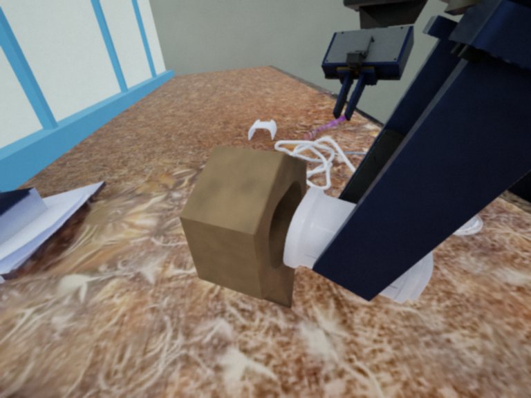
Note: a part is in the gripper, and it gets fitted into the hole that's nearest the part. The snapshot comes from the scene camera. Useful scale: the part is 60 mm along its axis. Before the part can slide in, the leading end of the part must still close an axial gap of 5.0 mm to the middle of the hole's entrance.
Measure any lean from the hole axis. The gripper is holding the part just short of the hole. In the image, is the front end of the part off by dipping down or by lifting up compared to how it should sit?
up
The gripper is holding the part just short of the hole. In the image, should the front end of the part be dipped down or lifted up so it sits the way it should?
down
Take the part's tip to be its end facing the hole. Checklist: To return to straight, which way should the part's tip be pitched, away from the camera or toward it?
The tip should be pitched 5° away from the camera.
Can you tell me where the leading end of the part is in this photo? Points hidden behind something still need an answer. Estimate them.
(298, 223)
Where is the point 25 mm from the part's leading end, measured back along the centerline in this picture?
(346, 239)
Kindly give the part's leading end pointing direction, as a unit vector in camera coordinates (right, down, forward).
[-0.90, -0.29, 0.31]
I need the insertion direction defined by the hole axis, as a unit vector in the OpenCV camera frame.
[-0.91, -0.16, 0.39]
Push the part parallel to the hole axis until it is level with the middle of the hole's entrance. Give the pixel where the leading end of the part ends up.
(289, 222)
